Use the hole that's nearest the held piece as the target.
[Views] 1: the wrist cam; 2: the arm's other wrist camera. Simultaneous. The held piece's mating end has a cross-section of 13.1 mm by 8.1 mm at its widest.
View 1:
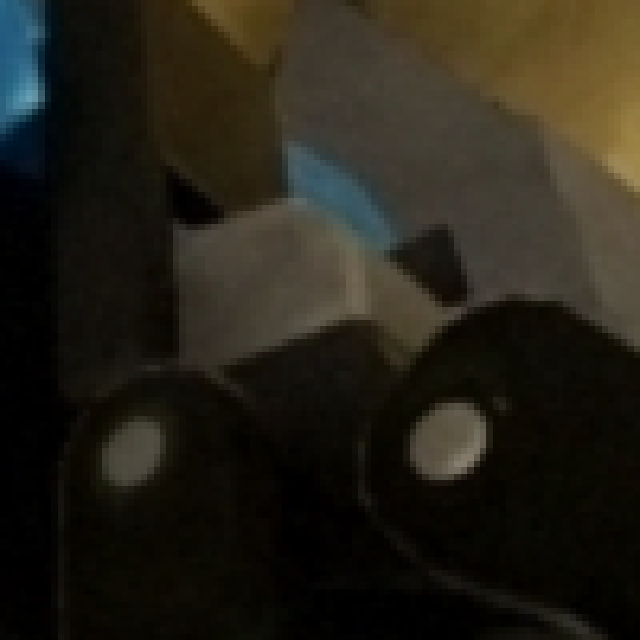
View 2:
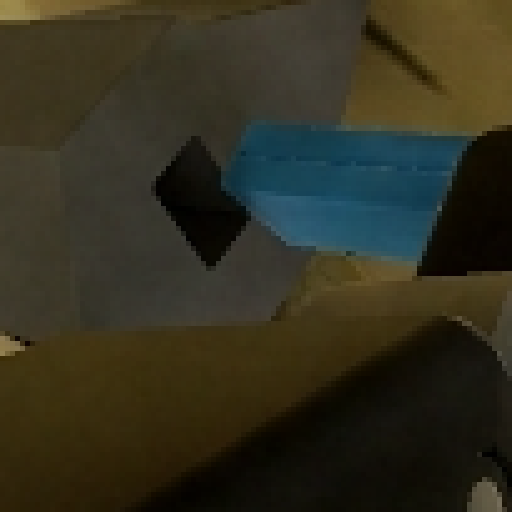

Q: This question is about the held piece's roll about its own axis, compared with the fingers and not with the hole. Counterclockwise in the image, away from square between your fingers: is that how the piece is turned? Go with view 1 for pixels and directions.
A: Yes
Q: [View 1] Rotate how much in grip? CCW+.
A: -15°
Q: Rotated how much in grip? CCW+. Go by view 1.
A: +15°
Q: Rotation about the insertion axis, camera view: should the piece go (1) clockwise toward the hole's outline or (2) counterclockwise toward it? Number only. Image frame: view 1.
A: 1
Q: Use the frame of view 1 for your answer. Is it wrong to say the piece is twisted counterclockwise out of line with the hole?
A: No
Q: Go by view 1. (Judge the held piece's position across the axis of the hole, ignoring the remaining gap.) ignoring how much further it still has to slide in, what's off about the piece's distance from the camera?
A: it's too far
